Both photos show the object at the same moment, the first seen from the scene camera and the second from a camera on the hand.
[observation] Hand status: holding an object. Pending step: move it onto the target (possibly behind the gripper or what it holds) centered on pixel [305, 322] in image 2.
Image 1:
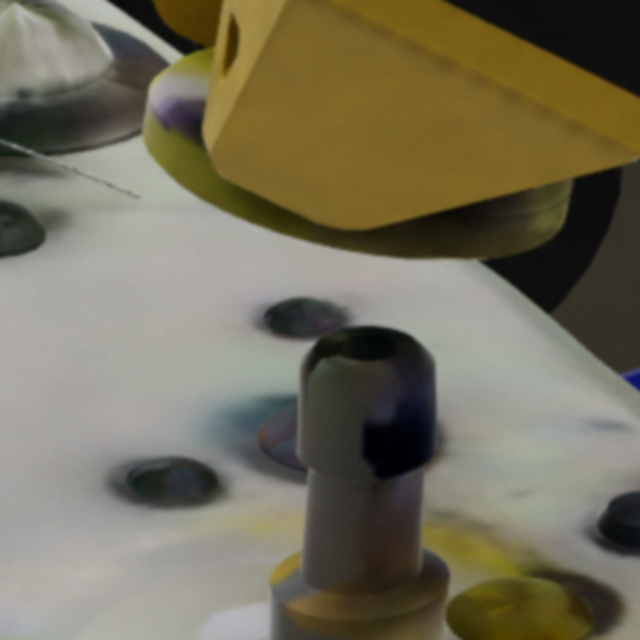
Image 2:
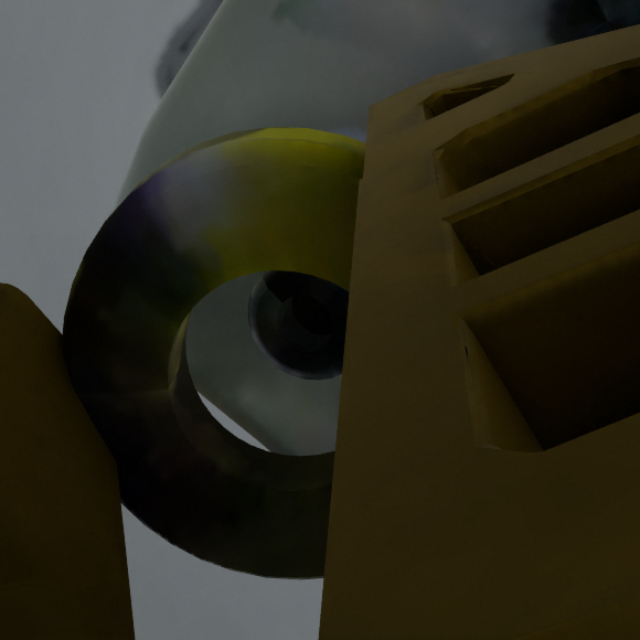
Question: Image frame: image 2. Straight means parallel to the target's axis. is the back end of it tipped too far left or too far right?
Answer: right

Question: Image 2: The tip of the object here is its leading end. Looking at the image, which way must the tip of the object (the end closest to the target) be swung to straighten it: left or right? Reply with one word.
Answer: right

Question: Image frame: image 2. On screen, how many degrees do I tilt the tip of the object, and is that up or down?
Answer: 9°, down

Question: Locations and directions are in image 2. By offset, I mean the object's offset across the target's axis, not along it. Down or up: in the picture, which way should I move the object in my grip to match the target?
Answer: down
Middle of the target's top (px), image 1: [365, 347]
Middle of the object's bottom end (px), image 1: [353, 176]
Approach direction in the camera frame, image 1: [-0.02, 0.88, 0.47]
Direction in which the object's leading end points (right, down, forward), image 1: [-0.19, 0.88, 0.43]
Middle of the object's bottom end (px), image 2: [288, 352]
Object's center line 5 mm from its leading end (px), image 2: [281, 381]
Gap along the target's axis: 15.3 mm
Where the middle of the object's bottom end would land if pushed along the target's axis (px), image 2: [322, 306]
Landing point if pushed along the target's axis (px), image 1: [353, 336]

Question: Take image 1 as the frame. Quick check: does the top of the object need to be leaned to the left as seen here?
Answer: Yes.
